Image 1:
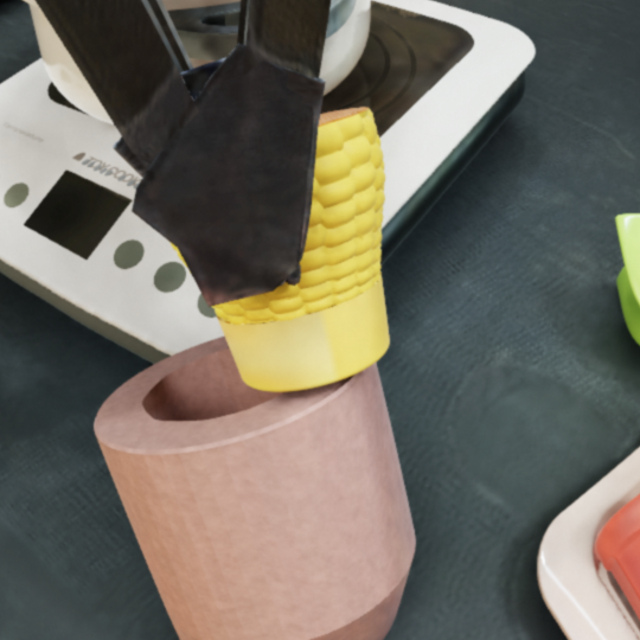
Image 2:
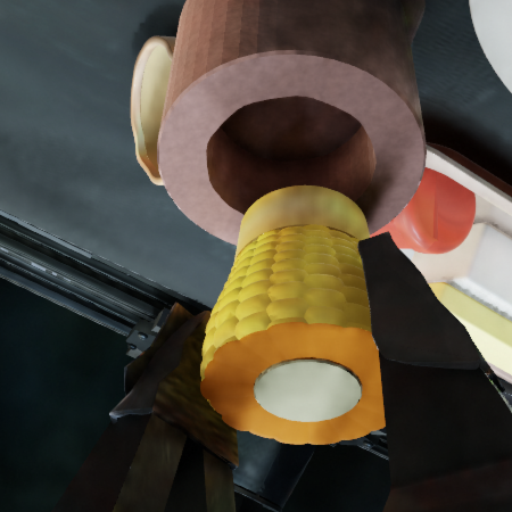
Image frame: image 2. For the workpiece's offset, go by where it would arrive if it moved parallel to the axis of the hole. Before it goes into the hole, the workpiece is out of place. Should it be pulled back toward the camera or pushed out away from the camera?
Pulled back
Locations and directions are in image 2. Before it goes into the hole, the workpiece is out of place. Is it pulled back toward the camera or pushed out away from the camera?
Pushed out
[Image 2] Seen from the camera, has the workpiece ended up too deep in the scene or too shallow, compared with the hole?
Too deep
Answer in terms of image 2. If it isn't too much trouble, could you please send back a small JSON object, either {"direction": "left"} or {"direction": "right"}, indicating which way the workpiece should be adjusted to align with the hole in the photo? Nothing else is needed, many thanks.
{"direction": "left"}
